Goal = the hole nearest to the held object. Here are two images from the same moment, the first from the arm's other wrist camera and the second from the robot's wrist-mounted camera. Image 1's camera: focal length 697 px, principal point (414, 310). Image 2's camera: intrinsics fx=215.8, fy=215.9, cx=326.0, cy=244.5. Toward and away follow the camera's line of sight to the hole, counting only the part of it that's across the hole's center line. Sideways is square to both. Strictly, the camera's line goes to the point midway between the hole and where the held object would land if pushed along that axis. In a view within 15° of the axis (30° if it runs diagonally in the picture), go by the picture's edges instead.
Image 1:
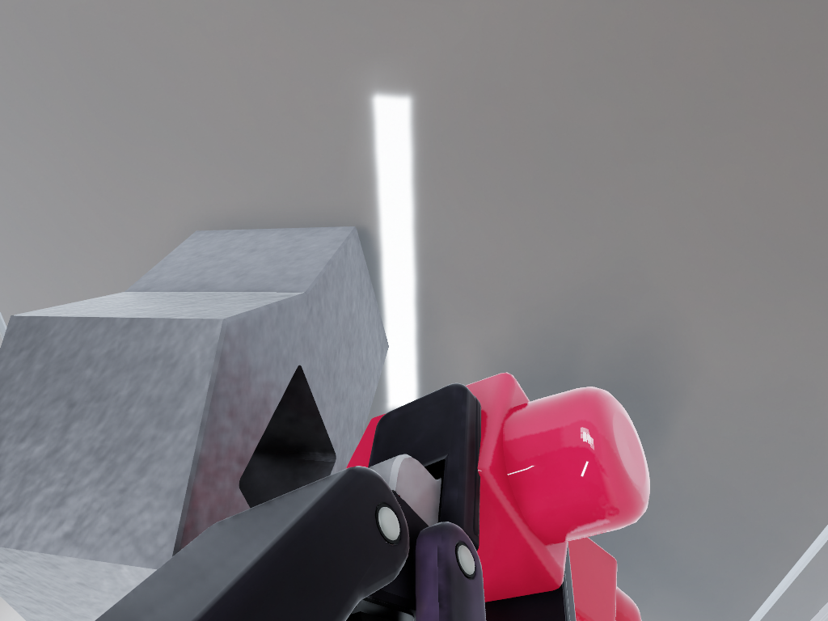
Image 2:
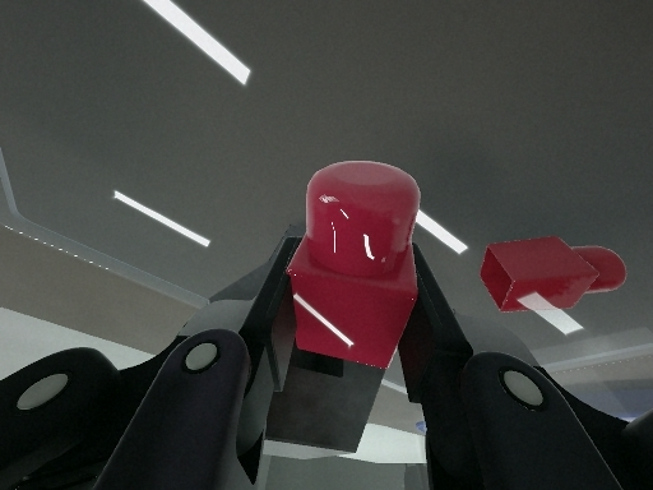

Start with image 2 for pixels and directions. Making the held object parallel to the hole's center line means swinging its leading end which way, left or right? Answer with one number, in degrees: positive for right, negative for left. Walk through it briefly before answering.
Leading end at (347, 318)
50 mm back along its center line: (360, 200)
If it were straight, that would be at (445, 225)
The difference has a component of 76.7 px left
At about 4.14 px/mm, that's 76.7 / 4.14 = 18.5 mm
Its tail end leans asin(18.5 / 50) = 22° that way, so its leading end points right
Answer: -22

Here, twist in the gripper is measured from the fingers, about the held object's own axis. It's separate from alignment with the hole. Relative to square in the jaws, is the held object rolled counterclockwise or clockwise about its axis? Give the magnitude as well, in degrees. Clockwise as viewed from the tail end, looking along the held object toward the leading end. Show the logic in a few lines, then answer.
Across its leading end, its midline runs from (308, 310) to (389, 326)
Square in the fingers, that would run from (307, 315) to (388, 321)
So it's rolled about 8° clockwise
Answer: 8° clockwise

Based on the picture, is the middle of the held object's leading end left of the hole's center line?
no

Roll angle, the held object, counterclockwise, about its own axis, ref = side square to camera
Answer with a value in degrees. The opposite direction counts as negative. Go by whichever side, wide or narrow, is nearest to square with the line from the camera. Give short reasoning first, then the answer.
Across its leading end, its midline runs from (308, 310) to (389, 326)
Square to the camera, that would run from (308, 311) to (389, 324)
So it's rolled about 3° clockwise
Answer: -3

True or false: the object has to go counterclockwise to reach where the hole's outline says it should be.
True.
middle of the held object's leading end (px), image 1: (387, 512)
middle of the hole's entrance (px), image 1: (294, 469)
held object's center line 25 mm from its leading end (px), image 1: (482, 487)
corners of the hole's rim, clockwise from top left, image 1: (299, 362), (337, 457), (288, 578), (237, 484)
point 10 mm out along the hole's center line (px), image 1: (334, 472)
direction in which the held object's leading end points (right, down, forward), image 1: [-0.81, 0.35, 0.48]
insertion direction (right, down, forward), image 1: [-0.95, -0.01, 0.30]
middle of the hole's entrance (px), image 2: (309, 327)
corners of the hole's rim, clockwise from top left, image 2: (282, 285), (343, 305), (343, 378), (261, 359)
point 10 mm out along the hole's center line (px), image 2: (318, 317)
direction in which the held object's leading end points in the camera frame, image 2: [0.00, 0.79, 0.62]
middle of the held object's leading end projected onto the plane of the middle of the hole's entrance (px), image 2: (324, 340)
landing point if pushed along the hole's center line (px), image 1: (297, 503)
